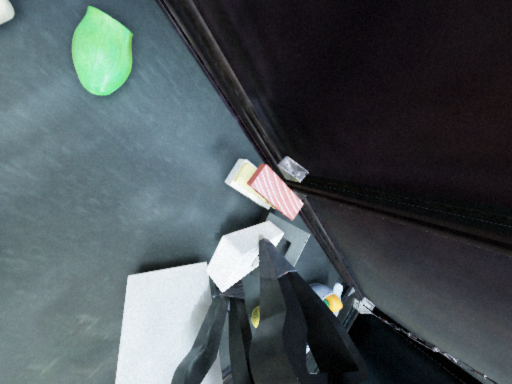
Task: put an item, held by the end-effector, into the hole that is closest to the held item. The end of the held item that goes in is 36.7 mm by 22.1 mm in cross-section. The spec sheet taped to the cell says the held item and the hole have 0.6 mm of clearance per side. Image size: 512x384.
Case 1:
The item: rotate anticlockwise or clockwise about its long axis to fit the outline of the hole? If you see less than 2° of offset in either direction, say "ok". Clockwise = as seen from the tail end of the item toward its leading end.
Anticlockwise

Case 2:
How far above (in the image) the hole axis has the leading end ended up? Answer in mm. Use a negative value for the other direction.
+14.3

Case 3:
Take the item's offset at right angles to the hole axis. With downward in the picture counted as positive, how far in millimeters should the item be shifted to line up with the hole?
+14.3 mm

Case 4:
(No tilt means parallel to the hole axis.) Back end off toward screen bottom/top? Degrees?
Toward screen bottom, 13°

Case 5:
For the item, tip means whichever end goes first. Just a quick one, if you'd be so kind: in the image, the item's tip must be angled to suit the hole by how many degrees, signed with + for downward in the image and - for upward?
+13°

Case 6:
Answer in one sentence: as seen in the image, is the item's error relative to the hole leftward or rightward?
Its error is leftward.

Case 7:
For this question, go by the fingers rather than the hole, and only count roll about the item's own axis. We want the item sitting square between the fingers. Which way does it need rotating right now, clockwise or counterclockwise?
It needs rotating clockwise, by 19°.

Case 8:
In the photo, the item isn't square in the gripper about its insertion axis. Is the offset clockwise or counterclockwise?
Counterclockwise

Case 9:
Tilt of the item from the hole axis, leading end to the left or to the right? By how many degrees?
Right, 15°

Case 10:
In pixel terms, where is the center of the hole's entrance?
x=274, y=252

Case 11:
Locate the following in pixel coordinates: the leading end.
x=268, y=239

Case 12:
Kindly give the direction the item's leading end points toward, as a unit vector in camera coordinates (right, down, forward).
[0.54, -0.01, 0.84]

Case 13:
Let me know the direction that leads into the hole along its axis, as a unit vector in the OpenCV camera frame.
[0.33, 0.25, 0.91]

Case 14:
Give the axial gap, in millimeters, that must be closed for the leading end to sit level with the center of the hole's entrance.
Unclear from nearly end-on: roughly 0 to 14 mm. A look from the side would help.

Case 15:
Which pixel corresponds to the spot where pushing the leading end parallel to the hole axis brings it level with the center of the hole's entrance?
x=271, y=239
